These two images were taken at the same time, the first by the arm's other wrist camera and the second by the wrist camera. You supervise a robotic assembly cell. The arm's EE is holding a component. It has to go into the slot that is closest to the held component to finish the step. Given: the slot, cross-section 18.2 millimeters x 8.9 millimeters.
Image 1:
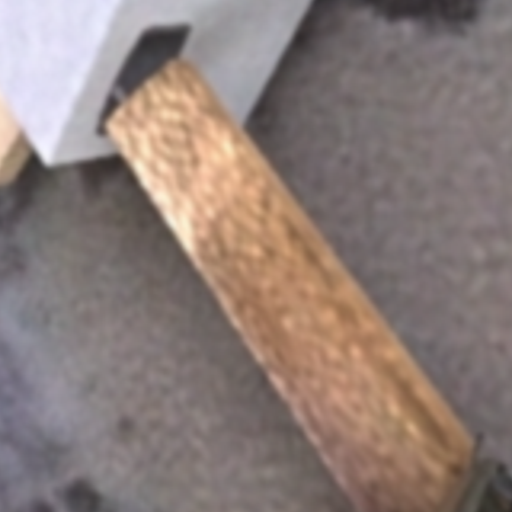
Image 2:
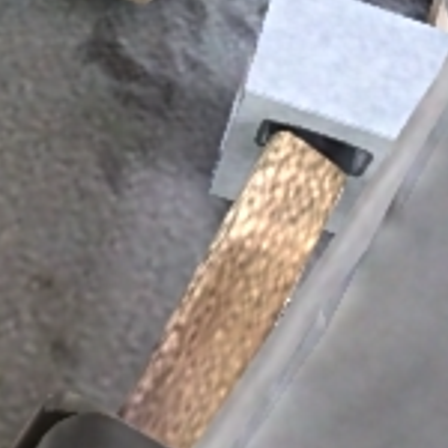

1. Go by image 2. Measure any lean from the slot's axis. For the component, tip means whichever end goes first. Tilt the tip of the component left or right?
Left

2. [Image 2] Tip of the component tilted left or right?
Right

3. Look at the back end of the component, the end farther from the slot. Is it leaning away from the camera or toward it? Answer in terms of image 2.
Away

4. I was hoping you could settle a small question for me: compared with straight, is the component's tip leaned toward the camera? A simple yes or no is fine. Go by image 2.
Yes

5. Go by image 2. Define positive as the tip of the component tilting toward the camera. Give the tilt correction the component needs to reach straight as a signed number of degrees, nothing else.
-7.0

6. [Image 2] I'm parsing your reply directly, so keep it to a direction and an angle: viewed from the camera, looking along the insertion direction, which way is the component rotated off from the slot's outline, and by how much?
clockwise 19.1°

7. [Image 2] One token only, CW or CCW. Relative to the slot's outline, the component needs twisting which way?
CCW

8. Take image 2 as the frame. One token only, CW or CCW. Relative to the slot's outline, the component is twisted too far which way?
CW
